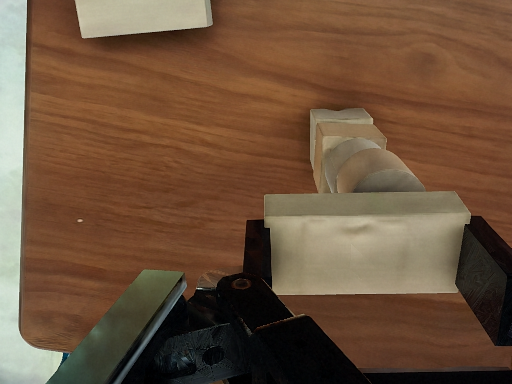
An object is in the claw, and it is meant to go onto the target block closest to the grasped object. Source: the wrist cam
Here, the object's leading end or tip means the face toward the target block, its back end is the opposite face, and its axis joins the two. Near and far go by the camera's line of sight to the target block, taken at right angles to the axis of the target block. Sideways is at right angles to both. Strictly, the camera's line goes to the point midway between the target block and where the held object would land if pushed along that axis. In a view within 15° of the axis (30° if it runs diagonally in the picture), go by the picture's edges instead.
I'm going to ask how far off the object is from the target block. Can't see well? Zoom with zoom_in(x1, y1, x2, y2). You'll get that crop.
zoom_in(160, 70, 470, 380)
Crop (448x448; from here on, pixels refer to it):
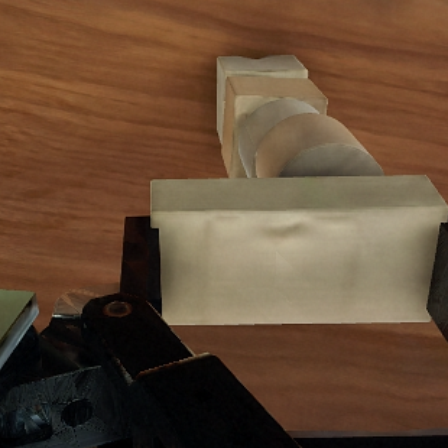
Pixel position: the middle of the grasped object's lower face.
(284, 232)
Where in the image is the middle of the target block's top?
(329, 200)
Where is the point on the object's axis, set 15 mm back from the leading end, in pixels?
(295, 268)
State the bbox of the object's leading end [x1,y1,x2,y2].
[150, 173, 427, 287]
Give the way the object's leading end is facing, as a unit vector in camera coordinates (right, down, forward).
[0.02, -0.44, 0.90]
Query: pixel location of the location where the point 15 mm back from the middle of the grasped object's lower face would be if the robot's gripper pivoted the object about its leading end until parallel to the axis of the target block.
(296, 261)
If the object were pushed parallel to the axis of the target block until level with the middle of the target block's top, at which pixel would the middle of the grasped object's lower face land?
(274, 209)
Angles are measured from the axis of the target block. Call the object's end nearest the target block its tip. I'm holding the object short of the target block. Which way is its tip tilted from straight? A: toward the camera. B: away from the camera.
A
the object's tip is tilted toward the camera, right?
yes
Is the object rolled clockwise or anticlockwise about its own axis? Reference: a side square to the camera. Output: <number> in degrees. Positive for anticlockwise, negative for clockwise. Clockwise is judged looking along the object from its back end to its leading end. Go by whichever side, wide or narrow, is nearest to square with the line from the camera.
-18
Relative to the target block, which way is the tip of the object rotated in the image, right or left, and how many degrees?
Right, 4 degrees
